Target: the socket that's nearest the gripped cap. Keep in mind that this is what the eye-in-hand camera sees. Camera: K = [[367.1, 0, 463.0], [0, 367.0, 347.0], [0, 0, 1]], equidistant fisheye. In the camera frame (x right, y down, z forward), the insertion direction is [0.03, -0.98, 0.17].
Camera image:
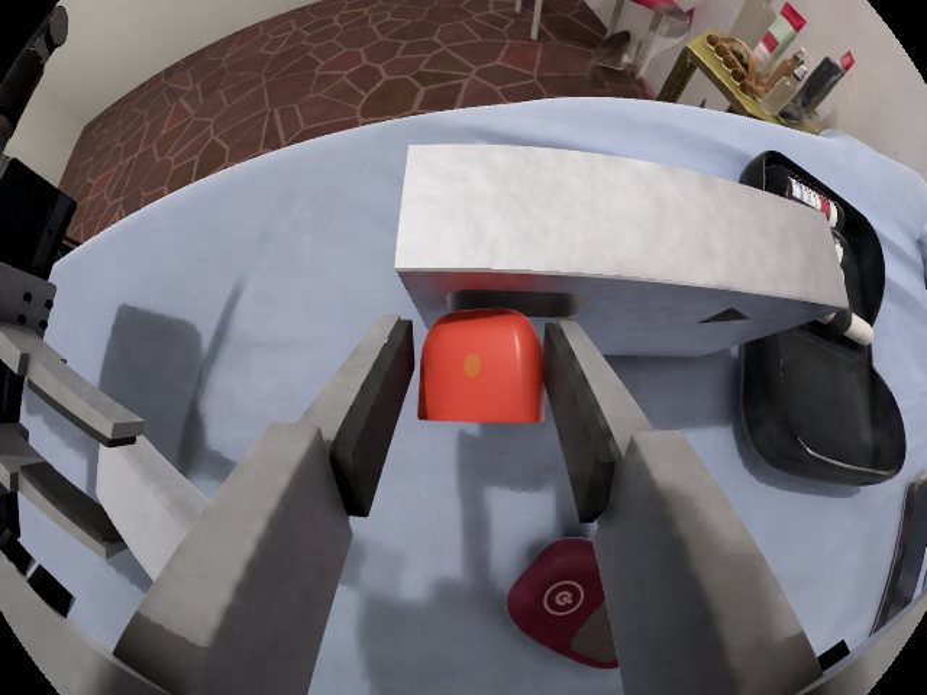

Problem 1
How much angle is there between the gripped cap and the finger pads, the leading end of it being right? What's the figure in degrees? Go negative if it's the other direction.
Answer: 0
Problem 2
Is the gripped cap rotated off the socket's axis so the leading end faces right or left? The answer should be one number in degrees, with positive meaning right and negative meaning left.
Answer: 0
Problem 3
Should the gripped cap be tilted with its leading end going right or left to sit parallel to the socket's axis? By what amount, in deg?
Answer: 0°
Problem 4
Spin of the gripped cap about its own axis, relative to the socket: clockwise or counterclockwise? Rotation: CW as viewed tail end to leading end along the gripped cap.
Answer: Counterclockwise
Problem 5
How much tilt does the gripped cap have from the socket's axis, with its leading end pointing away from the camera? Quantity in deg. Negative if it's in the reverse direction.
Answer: 0
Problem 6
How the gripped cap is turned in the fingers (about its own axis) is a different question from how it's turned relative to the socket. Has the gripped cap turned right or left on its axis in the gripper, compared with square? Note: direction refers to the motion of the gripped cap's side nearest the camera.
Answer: Left
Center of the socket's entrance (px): [516, 305]
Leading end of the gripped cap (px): [483, 313]
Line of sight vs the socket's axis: 73°
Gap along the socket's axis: 2.3 mm
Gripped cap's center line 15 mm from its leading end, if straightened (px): [481, 376]
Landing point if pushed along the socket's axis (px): [483, 304]
